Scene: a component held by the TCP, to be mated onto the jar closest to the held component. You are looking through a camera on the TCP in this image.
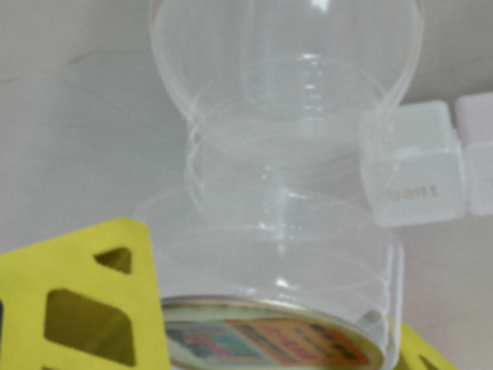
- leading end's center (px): (266, 242)
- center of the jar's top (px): (293, 193)
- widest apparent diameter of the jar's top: 208 px
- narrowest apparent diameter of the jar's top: 108 px
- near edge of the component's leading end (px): (260, 182)
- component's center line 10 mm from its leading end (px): (258, 312)
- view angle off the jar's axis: 59°
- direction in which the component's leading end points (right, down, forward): [0.12, -0.80, 0.59]
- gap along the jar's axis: 14.9 mm
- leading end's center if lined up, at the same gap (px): (297, 279)
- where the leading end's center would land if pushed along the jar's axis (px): (264, 154)
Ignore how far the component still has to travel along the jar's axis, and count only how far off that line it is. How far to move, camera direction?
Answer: 11.6 mm away from the camera.
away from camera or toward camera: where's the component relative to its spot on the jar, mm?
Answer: toward camera, 11.6 mm
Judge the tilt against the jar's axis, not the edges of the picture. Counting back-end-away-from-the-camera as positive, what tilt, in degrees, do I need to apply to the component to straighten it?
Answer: -6 degrees
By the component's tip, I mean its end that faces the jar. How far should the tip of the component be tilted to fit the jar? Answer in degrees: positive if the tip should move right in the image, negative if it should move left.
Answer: -8°
